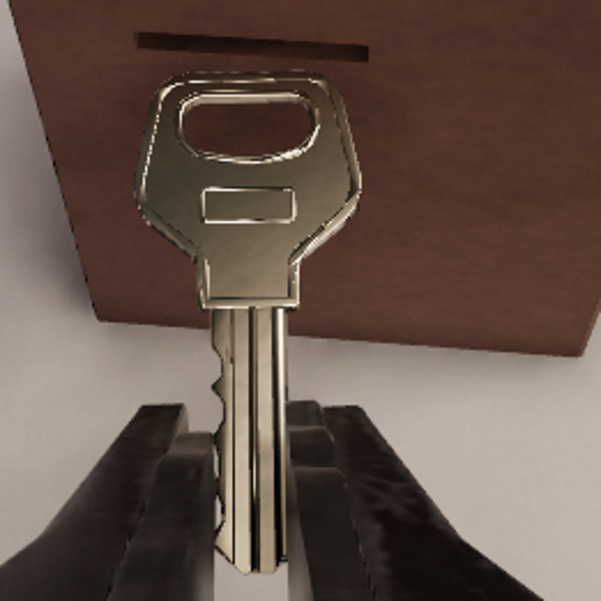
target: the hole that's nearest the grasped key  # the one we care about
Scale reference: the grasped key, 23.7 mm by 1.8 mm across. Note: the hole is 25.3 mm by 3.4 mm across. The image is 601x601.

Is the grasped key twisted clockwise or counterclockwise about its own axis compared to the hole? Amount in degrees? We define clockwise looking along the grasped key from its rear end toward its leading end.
Clockwise, 1°
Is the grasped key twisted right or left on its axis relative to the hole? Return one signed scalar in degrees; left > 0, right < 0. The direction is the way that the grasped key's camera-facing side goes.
-1
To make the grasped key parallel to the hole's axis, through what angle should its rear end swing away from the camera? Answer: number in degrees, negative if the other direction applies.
-10
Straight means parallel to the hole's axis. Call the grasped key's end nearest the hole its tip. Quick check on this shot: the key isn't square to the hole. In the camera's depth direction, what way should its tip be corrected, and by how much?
Away from the camera, 10°
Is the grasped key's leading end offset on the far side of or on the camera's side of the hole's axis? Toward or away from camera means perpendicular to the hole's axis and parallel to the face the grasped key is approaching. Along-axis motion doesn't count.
Far side
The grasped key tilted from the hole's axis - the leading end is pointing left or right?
Left
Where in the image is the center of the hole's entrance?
[250, 47]
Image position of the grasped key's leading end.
[246, 74]
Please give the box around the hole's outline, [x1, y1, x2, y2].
[132, 31, 369, 62]
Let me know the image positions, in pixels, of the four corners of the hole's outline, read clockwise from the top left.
[132, 31], [369, 45], [367, 62], [135, 48]
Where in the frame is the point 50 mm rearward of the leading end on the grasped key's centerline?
[250, 561]
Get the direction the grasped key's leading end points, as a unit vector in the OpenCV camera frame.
[-0.01, -0.92, 0.39]
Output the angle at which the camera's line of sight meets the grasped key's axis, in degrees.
67°
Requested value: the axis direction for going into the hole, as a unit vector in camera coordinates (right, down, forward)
[0.10, -0.84, 0.54]
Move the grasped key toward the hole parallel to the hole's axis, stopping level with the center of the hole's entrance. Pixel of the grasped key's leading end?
[248, 55]
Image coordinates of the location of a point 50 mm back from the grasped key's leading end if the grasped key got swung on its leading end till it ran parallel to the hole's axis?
[194, 541]
